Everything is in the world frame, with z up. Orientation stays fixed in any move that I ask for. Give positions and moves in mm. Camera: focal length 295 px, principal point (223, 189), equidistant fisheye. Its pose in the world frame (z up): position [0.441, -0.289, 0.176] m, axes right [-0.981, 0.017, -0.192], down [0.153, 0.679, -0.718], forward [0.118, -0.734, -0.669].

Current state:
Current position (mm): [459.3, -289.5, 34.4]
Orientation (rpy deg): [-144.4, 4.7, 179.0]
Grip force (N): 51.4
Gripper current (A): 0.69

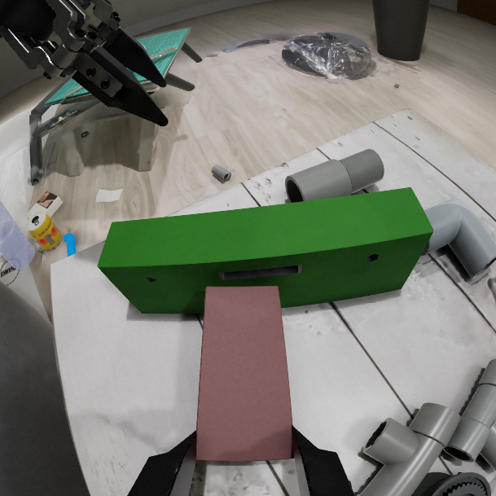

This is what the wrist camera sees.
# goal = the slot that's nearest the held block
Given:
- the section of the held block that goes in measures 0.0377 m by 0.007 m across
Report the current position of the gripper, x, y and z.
[459.3, -289.5, 34.4]
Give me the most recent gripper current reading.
0.69 A
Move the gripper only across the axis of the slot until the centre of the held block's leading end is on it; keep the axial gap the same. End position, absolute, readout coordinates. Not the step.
[449.5, -289.1, 38.4]
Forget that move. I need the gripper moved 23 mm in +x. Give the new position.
[482.3, -289.5, 34.4]
